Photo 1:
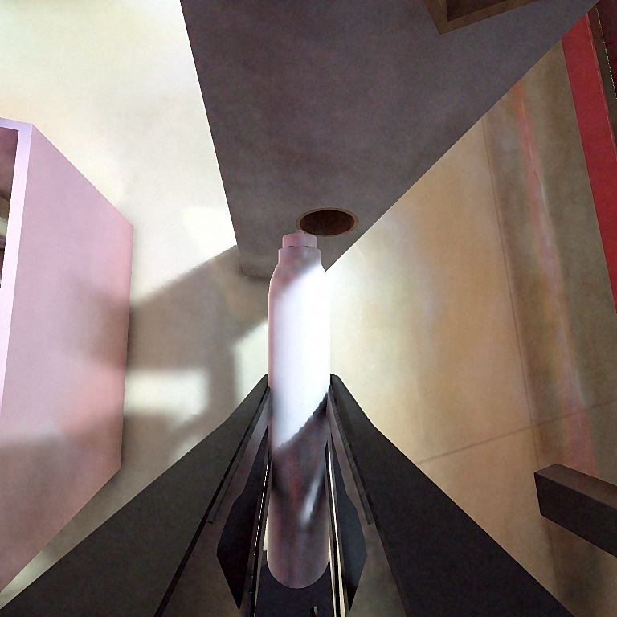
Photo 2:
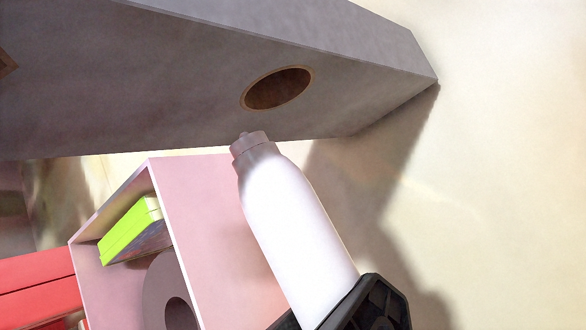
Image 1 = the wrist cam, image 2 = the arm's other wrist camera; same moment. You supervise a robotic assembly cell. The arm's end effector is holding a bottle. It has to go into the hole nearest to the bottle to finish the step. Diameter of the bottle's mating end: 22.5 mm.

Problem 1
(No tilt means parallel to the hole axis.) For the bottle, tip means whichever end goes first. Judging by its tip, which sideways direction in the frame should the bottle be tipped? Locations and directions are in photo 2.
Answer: Right
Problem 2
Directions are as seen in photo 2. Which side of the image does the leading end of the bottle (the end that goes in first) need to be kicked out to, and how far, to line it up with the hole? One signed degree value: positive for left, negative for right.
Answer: -6°
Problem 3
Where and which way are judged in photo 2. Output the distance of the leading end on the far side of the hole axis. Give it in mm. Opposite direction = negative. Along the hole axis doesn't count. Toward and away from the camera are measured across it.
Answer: 2.2
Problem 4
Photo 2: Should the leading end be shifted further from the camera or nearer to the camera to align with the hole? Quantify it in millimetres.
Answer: nearer, 2.2 mm
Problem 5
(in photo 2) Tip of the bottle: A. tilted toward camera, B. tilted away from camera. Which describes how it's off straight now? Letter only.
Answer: A
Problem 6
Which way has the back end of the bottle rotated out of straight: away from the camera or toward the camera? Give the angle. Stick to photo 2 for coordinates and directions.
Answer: Away from the camera, 5°
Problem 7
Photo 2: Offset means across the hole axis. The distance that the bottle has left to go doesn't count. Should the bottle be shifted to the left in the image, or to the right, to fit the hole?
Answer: It should be shifted to the right.
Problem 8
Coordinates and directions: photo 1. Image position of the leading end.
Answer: (299, 229)
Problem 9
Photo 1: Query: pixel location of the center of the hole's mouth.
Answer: (326, 224)
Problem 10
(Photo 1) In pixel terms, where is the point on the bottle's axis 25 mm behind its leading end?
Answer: (299, 297)
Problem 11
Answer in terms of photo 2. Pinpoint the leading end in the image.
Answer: (242, 132)
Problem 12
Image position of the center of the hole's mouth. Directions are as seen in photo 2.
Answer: (278, 90)
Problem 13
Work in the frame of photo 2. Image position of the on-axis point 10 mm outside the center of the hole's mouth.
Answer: (289, 116)
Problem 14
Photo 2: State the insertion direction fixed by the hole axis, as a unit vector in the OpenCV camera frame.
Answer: [-0.38, -0.90, 0.23]
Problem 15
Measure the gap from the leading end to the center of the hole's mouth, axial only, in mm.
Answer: 7.9 mm
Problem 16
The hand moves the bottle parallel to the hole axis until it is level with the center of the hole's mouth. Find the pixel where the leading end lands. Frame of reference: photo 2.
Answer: (234, 111)
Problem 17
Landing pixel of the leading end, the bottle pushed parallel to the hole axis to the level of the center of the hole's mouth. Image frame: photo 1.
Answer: (299, 209)
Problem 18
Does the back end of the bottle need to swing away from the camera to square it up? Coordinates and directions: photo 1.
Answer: No
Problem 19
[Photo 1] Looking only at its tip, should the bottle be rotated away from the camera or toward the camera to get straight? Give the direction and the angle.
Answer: Away from the camera, 7°
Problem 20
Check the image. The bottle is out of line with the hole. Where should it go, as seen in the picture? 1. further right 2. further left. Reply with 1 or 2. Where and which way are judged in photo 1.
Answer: 1
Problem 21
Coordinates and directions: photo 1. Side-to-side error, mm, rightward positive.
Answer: -10.7 mm
